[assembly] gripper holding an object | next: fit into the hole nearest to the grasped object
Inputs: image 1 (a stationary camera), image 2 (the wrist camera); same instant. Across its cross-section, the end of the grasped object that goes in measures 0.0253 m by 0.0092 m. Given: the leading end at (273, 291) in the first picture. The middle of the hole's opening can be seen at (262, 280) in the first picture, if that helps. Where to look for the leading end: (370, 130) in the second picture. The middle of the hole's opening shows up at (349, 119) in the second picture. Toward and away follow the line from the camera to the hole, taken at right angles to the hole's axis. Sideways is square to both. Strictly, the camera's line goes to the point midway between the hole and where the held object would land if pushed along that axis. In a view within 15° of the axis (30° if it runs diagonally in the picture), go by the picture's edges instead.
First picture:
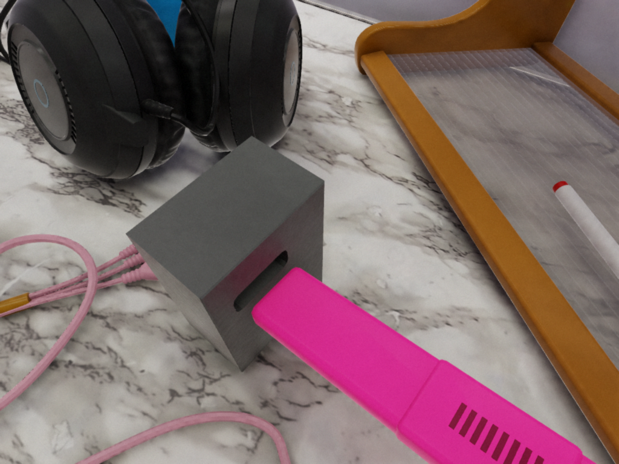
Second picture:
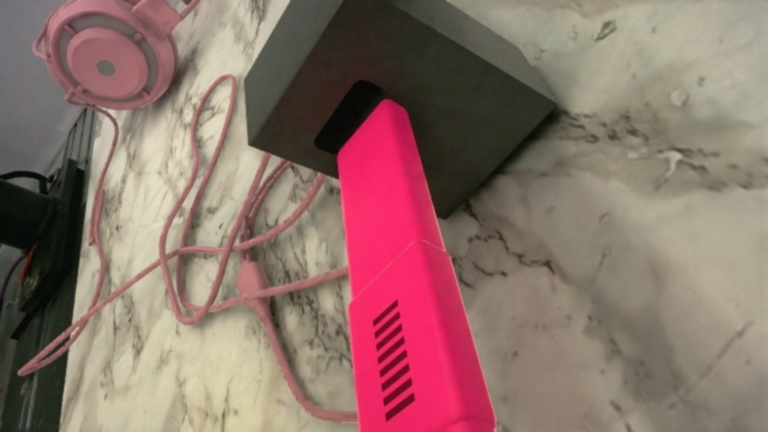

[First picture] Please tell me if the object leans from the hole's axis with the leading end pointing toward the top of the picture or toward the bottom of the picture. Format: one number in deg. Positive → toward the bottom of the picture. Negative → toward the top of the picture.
2
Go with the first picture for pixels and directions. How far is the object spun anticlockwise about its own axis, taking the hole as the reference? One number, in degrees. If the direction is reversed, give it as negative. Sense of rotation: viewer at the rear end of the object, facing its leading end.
-4
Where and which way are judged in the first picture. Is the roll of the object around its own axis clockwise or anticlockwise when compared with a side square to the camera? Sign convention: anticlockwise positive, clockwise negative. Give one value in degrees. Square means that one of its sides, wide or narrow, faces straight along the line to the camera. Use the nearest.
-21
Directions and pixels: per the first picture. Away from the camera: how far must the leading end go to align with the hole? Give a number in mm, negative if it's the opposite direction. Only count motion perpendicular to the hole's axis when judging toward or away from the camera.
-6.2
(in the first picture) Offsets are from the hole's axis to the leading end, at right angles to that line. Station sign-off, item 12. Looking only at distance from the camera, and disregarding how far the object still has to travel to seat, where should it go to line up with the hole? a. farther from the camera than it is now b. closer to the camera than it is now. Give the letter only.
b
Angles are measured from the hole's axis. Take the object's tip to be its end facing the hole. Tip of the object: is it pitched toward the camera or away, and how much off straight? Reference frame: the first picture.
Away, 6°
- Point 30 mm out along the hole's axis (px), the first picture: (328, 333)
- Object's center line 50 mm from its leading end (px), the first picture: (391, 376)
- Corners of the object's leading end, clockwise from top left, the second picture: (385, 93), (407, 108), (357, 164), (335, 152)
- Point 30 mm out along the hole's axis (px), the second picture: (367, 187)
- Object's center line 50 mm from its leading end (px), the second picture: (392, 250)
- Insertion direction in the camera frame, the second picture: [-0.20, -0.70, 0.68]
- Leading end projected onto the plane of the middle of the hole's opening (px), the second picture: (368, 123)
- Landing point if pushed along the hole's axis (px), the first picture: (266, 285)
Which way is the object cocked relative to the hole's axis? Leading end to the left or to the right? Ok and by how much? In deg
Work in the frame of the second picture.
Right, 4°
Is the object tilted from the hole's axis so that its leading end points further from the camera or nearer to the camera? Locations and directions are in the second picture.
Further
